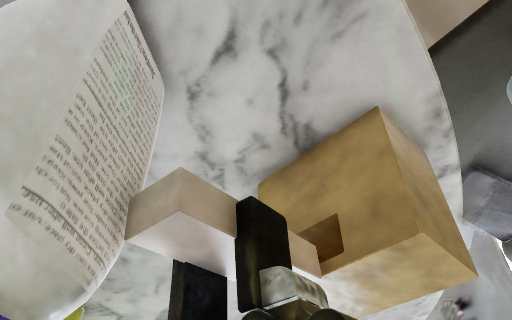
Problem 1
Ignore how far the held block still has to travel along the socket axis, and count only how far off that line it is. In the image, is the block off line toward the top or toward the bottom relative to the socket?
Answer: Toward the bottom
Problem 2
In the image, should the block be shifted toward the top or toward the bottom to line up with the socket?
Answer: Toward the top
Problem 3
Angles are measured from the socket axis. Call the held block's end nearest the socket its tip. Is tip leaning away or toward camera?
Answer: away
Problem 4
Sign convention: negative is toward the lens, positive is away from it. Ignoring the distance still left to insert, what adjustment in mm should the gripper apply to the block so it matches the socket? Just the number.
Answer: 5.0
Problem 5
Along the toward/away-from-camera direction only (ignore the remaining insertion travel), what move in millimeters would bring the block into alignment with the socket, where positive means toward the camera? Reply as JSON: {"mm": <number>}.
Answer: {"mm": -5.0}
